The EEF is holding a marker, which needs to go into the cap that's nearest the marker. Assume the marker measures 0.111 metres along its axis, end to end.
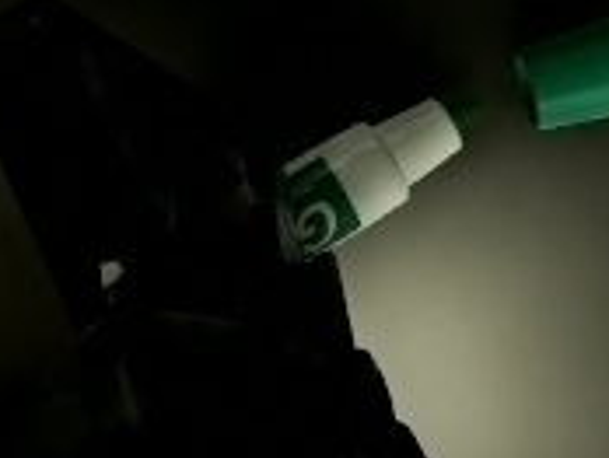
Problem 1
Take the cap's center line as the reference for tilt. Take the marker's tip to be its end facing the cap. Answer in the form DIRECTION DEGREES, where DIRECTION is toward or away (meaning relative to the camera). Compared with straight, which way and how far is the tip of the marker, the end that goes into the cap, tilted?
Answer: away 10

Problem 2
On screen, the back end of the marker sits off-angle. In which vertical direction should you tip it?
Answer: Up

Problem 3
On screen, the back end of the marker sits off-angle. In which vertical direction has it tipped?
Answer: Down
